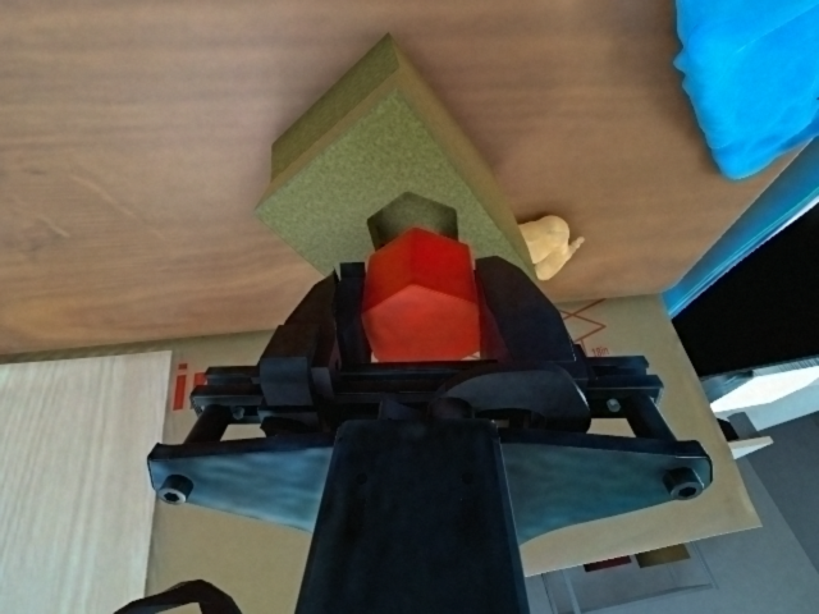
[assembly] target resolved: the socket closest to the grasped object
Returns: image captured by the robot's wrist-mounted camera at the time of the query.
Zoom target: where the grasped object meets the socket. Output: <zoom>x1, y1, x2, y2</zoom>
<zoom>310, 110, 530, 330</zoom>
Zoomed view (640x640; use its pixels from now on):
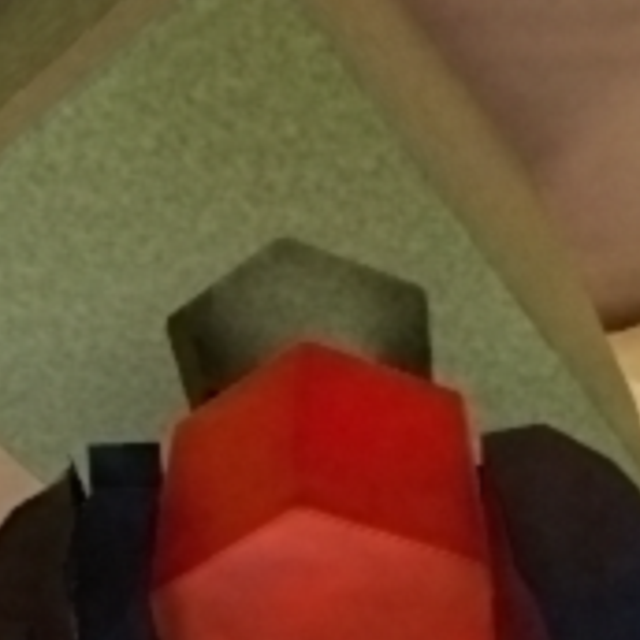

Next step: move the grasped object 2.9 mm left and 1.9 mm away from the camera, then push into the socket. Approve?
Yes. It's already straight, so go ahead.

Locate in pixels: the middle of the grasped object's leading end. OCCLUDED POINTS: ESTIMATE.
(327, 475)

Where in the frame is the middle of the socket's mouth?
(304, 368)

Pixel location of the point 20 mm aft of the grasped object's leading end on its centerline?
(326, 603)

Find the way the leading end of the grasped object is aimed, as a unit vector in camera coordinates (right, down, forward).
[0.02, -0.68, 0.74]

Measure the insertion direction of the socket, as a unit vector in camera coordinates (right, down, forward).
[0.03, -0.67, 0.75]

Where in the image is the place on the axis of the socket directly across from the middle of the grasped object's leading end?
(300, 488)

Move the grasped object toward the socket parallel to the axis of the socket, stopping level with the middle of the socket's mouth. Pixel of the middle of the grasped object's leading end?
(328, 355)

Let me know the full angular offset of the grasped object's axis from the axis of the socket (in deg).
1°
